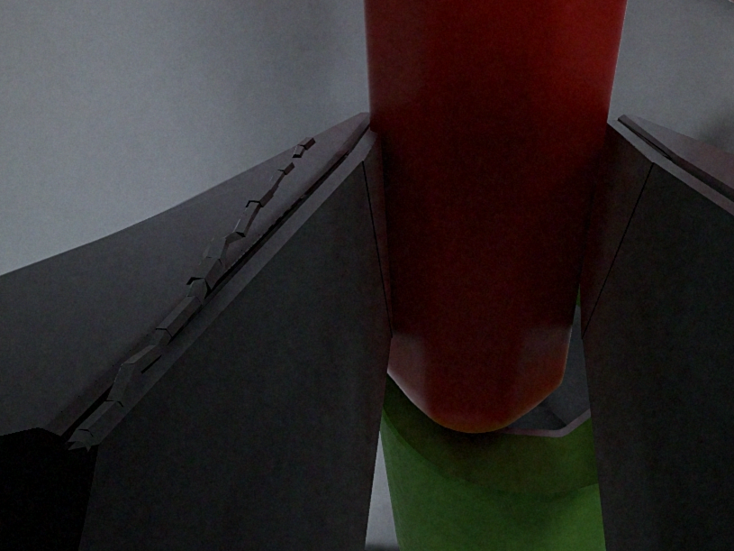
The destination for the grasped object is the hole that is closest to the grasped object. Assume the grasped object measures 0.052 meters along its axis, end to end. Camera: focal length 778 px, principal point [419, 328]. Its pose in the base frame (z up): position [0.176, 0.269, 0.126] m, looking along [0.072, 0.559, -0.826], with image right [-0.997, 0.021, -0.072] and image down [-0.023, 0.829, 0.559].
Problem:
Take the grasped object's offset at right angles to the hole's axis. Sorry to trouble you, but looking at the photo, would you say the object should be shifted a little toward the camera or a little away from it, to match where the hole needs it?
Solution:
away
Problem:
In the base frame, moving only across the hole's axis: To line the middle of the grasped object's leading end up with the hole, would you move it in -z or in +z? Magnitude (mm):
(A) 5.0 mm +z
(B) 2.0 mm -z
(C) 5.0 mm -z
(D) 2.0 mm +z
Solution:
C
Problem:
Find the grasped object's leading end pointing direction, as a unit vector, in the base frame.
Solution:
[0.02, 0.99, -0.15]
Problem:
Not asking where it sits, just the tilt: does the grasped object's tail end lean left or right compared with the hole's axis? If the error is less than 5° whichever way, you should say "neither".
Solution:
neither
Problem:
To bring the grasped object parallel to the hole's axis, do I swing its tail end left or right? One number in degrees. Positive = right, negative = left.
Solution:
-2
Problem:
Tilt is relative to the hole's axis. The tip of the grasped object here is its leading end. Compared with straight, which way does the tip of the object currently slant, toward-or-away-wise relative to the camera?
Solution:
Toward the camera
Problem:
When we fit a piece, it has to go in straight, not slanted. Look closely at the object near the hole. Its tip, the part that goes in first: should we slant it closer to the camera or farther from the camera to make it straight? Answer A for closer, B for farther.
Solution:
B
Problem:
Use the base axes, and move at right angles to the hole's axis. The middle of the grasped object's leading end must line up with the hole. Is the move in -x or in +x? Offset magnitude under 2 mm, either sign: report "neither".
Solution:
-x
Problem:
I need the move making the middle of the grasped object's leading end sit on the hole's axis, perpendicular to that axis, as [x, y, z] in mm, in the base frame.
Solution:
[-5.6, -1.4, -5.0]
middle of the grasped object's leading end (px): [472, 392]
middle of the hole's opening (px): [525, 358]
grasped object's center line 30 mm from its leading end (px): [487, 129]
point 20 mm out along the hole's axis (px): [537, 216]
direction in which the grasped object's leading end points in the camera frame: [0.01, 0.73, 0.68]
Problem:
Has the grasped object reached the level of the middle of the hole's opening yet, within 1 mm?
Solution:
yes
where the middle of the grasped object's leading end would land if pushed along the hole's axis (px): [472, 396]
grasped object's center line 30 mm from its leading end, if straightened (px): [473, 152]
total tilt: 6°
